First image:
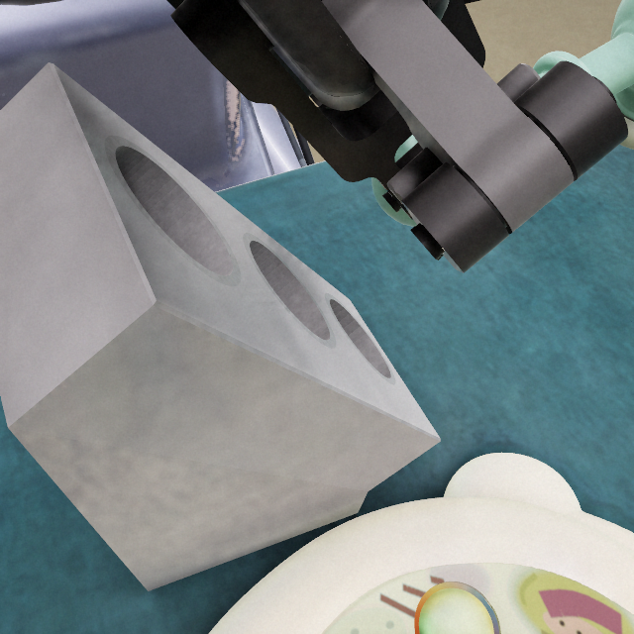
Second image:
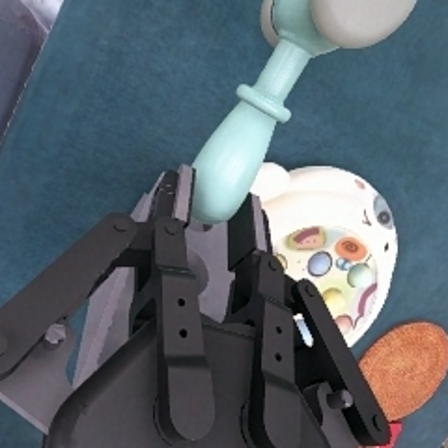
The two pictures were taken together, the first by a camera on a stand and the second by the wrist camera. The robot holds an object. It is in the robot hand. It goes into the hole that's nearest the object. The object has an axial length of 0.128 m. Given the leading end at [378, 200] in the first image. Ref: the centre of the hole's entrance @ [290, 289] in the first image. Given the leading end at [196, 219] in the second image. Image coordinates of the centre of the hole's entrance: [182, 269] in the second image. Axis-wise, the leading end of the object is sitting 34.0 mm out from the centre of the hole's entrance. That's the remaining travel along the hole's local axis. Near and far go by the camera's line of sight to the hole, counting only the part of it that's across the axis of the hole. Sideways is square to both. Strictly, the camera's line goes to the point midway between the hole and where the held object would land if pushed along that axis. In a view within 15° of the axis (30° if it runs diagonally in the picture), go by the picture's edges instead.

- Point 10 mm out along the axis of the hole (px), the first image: [318, 267]
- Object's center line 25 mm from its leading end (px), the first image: [451, 160]
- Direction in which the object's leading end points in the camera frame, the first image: [-0.86, 0.49, -0.11]
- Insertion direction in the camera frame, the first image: [-0.77, 0.60, 0.20]
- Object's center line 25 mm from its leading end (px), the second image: [220, 179]
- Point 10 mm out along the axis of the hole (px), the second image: [190, 261]
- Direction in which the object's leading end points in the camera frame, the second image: [-0.47, 0.81, 0.36]
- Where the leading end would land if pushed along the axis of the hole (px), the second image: [169, 251]
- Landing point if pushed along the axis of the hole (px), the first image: [289, 273]

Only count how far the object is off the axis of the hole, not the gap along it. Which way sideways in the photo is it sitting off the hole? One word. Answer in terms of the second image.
left

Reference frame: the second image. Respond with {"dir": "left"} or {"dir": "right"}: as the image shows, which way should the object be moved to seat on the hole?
{"dir": "right"}

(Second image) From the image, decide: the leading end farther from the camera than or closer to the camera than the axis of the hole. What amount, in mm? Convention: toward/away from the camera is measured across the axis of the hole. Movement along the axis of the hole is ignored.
3.1 mm farther

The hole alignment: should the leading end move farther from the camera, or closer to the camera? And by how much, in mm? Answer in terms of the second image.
3.1 mm closer

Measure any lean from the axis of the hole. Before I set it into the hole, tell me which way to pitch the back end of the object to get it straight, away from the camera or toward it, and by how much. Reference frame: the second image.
Toward the camera by 17°

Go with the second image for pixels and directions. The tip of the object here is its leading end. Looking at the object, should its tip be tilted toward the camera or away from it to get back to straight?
away
